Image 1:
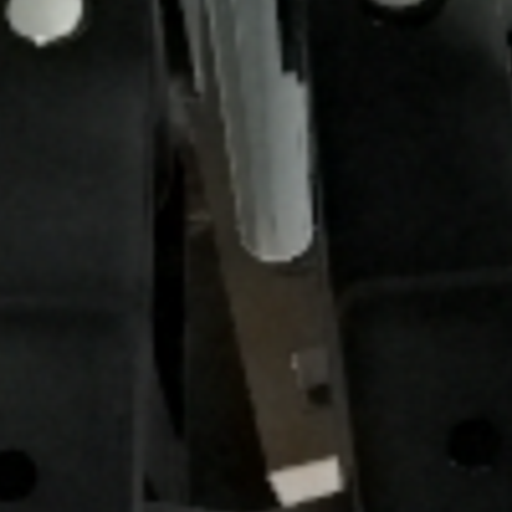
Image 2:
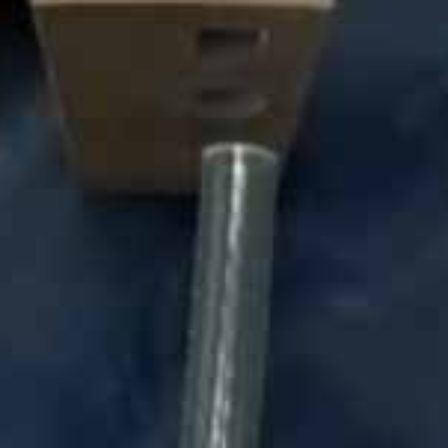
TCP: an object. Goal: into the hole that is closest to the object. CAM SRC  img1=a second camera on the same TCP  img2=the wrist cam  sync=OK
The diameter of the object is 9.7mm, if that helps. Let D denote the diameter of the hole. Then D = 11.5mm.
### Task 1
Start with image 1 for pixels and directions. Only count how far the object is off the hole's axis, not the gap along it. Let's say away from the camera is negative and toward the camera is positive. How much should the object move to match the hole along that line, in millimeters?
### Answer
-2 mm
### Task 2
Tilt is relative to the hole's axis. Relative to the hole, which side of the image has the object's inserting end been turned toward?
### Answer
Left
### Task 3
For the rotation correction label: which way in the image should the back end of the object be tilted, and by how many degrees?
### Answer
Left, 4°
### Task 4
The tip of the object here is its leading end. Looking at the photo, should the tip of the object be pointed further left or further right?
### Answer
It should be pointed further right.
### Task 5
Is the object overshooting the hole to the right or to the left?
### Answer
left
